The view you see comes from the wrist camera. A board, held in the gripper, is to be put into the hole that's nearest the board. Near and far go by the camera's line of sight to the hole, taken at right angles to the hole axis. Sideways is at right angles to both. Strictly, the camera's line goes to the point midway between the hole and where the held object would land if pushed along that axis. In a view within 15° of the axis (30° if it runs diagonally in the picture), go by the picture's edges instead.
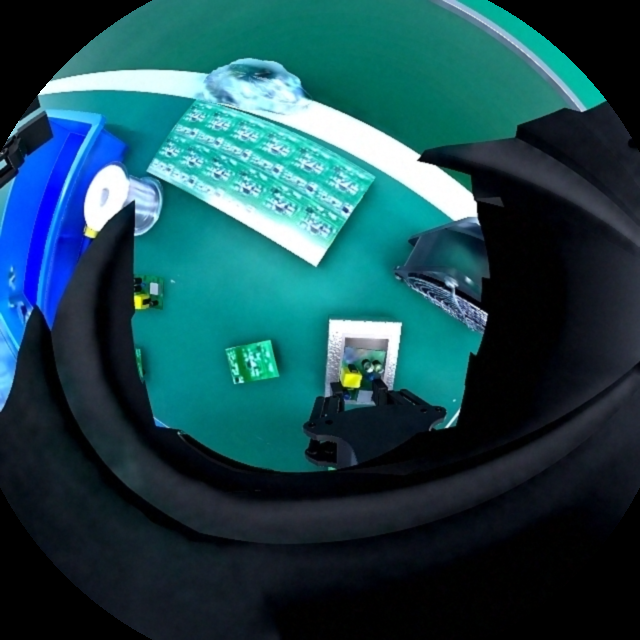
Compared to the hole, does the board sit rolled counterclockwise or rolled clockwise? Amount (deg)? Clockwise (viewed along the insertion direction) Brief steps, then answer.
Across its leading end, its midline runs from x=339, y=373 to x=379, y=376
Matched to the hole, that would run from x=339, y=375 to x=380, y=374
So it's rolled about 6° clockwise
Final answer: 6 degrees clockwise
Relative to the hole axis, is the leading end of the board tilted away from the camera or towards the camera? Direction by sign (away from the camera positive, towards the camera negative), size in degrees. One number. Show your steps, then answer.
If it were straight, the board would be seen about 26° from end-on
It's seen about 26° from end-on
Its tail end leans 26 - 26 = 0°
Final answer: 0
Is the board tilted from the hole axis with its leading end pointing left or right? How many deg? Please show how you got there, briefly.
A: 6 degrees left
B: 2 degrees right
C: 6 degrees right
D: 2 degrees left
Leading end at x=360, y=375
10 mm back along its center line: x=363, y=379
If it were straight, that would be at x=361, y=380
The difference has a component of 1.2 px right
At about 1.21 px/mm, that's 1.2 / 1.21 = 1.0 mm
Its tail end leans asin(1.0 / 10) = 6° that way, so its leading end points left
Final answer: A
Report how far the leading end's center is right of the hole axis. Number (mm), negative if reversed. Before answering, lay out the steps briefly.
Leading end at x=360, y=375, hole at x=364, y=365
Gap along the axis ≈ 14.3 mm
Pushed straight in, it lands at x=358, y=368
Its miss has a component of 7.3 px left
Scale that way ≈ 1.1 px/mm
Offset = 7.3 / 1.1 = 6.6 mm
Final answer: -6.6
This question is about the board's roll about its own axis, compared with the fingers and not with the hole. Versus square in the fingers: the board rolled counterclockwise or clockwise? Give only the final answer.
clockwise
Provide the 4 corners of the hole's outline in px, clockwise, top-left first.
x=345, y=337, x=388, y=339, x=381, y=390, x=340, y=390
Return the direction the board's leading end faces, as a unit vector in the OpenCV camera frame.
[-0.08, -0.16, 0.98]
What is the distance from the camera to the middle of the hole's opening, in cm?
22.9 cm
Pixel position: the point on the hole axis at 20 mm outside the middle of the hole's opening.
x=368, y=374
